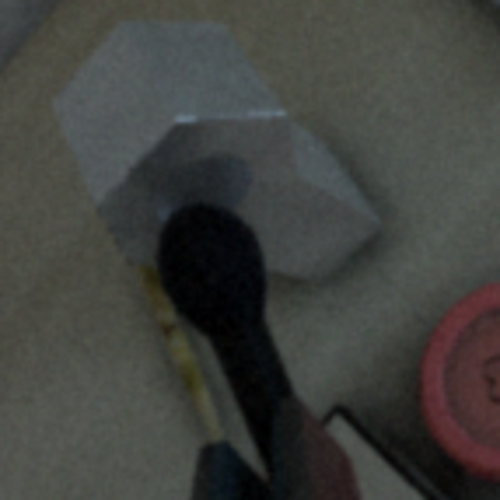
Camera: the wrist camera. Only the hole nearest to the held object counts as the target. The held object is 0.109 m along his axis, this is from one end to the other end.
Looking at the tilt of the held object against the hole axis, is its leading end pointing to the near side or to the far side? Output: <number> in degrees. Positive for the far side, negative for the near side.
-2
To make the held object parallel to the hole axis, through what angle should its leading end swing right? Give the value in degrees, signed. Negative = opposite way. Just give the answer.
-5
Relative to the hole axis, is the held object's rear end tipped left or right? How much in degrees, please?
Left, 5°
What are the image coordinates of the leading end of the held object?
(188, 212)
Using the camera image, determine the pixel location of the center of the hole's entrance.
(205, 194)
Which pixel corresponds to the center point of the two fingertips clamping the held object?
(275, 456)
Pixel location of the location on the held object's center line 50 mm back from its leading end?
(256, 376)
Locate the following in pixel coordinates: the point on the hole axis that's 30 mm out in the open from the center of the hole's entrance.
(253, 279)
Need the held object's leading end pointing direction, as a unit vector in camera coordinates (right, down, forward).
[-0.35, -0.78, 0.52]
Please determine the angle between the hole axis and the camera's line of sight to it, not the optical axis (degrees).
53°
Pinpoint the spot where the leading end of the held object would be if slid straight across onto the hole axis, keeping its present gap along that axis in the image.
(209, 201)
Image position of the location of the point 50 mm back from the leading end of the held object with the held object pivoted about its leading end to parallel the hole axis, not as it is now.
(271, 364)
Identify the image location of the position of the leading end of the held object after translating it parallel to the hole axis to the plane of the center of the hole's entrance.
(184, 205)
